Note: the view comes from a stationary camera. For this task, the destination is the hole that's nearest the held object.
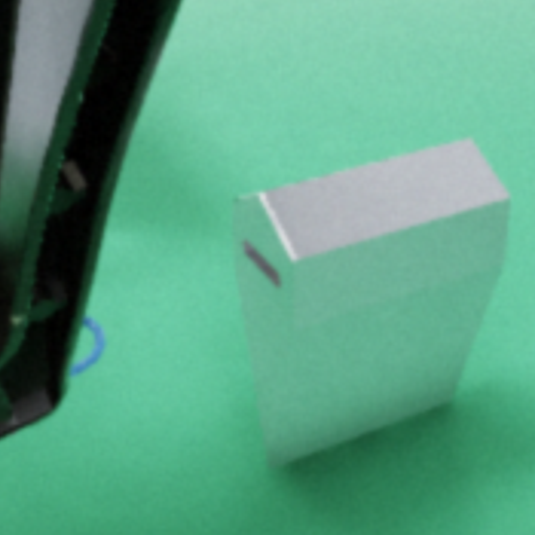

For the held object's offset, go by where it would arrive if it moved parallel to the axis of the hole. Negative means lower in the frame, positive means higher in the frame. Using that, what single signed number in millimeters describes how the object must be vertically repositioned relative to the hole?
+2.3 mm
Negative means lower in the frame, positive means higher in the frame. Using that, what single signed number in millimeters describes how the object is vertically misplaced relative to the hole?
-2.3 mm
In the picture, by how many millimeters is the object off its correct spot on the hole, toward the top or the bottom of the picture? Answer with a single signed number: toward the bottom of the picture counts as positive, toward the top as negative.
+2.3 mm
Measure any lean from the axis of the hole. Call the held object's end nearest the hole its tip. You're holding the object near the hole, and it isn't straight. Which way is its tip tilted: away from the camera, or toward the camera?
toward
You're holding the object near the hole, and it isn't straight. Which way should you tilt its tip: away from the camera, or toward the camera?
away
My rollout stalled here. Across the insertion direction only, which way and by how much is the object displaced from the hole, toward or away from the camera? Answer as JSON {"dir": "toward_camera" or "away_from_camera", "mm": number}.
{"dir": "away_from_camera", "mm": 3.4}
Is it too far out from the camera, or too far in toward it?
Too far out from the camera, 3.4 mm.
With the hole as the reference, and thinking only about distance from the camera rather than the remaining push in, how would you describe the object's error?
Further from the camera than the target
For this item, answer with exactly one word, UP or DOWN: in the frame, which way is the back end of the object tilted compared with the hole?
DOWN
